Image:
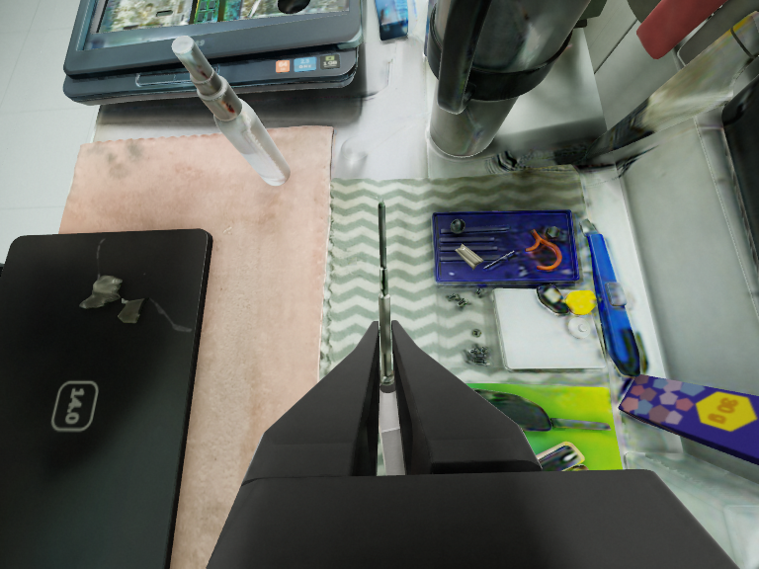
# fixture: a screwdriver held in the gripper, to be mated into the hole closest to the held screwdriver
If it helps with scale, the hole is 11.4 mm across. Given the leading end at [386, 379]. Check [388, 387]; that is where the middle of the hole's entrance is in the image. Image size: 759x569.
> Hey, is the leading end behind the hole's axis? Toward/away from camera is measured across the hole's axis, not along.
No

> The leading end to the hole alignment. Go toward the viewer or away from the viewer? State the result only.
Away
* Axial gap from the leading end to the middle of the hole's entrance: 8.4 mm
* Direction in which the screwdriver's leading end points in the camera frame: [0.04, 0.87, 0.49]
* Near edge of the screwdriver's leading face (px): [387, 386]
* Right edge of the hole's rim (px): [397, 385]
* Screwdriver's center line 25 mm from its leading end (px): [385, 348]

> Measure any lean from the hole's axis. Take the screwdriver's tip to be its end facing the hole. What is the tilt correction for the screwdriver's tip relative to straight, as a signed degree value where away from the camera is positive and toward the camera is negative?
-18°
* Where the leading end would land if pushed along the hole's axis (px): [388, 391]
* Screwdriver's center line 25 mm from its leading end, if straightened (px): [382, 340]

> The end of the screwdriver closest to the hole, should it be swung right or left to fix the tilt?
It should be swung right.

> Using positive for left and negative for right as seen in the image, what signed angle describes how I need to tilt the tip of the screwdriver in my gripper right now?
-4°
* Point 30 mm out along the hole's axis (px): [383, 342]
